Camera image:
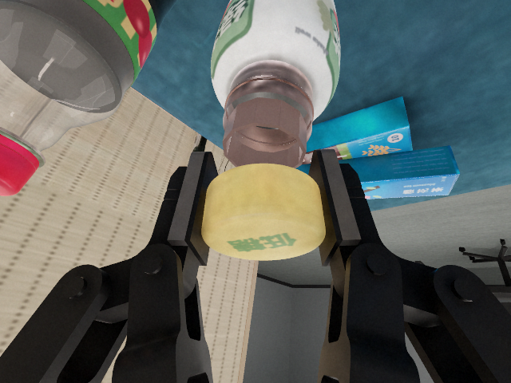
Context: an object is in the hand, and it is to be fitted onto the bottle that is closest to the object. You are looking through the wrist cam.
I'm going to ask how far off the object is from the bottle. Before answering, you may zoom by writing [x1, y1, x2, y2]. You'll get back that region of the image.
[170, 70, 370, 270]
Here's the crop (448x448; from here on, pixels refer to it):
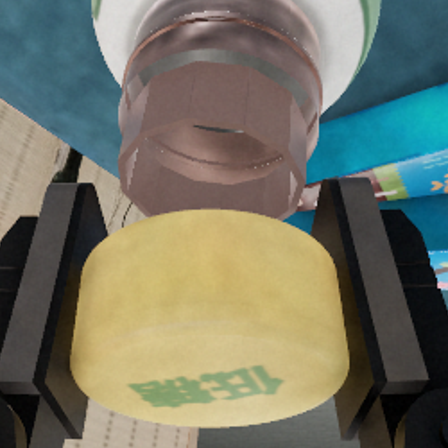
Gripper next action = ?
Tilt the object's rear end 6° left and 5° away from the camera, pivoting on its leading end. Shift the object 2.0 mm left and 2.0 mm away from the camera. Then slide it straight on.
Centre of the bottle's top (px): [209, 187]
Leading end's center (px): [208, 288]
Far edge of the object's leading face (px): [201, 343]
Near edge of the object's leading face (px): [218, 207]
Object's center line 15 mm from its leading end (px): [208, 375]
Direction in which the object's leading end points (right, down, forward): [0.01, -0.83, 0.55]
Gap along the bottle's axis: 21.9 mm
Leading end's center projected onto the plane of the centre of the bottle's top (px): [221, 181]
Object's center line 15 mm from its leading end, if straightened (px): [197, 378]
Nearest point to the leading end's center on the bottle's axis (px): [195, 292]
